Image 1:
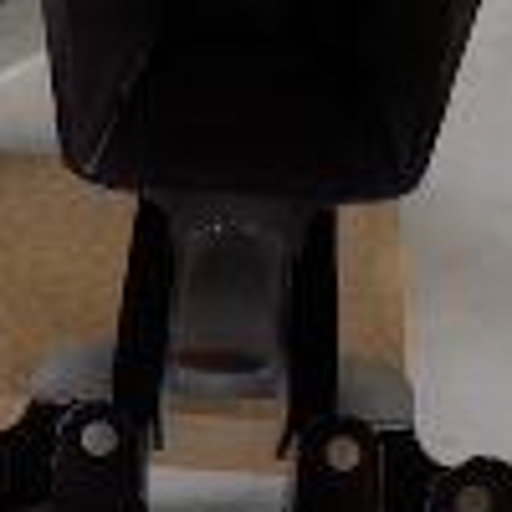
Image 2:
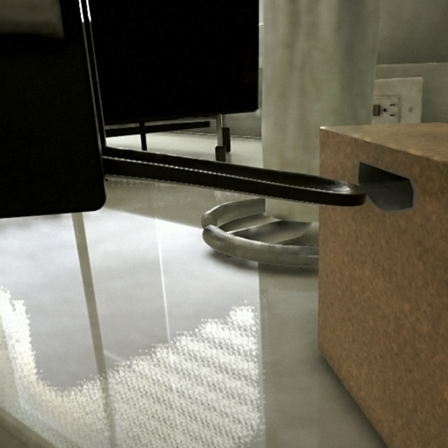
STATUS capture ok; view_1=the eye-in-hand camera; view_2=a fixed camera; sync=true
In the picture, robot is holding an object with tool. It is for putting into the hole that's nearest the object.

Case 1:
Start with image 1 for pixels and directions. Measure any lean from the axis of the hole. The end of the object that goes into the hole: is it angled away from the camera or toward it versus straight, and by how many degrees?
Away from the camera, 8°
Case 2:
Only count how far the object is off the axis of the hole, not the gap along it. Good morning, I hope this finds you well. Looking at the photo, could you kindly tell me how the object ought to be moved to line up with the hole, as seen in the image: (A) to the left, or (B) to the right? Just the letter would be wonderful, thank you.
B
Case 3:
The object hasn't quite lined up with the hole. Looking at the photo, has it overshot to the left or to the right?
It has overshot to the left.
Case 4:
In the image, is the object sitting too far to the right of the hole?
No
